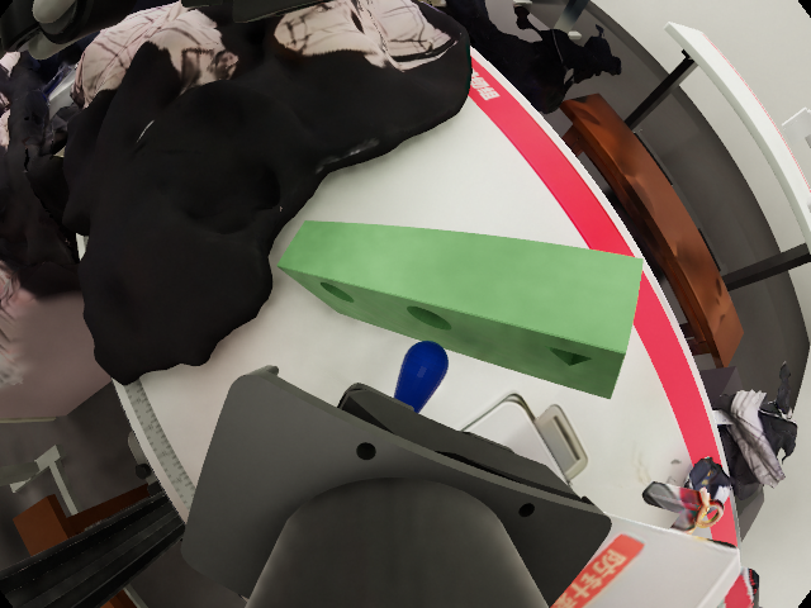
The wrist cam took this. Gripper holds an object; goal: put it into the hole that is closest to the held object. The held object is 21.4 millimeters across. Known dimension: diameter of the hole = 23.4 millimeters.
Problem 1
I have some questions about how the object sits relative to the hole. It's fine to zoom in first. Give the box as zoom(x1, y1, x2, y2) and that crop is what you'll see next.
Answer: zoom(380, 280, 530, 430)
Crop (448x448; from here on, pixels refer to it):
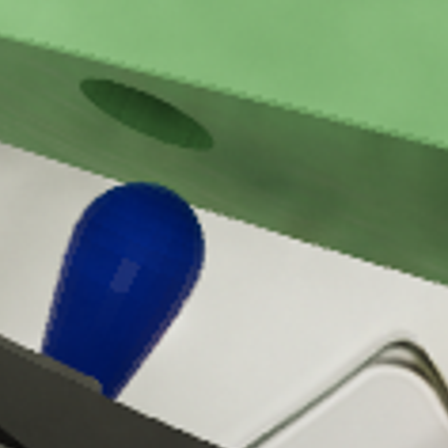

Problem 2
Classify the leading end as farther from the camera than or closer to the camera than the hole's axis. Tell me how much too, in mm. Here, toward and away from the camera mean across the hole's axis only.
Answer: Can't tell exactly from this view: probably between 8.0 mm closer and 3.0 mm farther. A closer look or another angle would help.

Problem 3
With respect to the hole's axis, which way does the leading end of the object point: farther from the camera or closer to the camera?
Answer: Closer

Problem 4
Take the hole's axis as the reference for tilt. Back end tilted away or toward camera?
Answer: away

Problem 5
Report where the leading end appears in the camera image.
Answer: (166, 187)

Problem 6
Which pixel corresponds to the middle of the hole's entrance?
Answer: (146, 115)

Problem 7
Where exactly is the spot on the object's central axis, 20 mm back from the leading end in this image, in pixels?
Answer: (113, 302)

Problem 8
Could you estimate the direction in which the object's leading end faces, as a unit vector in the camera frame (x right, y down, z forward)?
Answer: [0.41, -0.91, 0.02]

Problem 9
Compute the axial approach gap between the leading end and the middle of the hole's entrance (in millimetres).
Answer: 9.1

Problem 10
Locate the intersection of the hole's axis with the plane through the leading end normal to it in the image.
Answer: (122, 166)

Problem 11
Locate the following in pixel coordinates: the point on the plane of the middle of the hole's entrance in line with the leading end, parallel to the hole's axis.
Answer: (190, 136)

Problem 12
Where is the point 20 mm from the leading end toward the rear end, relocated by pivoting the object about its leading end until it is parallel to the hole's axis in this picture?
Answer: (112, 304)

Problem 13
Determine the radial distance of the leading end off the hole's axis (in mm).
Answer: 7.8
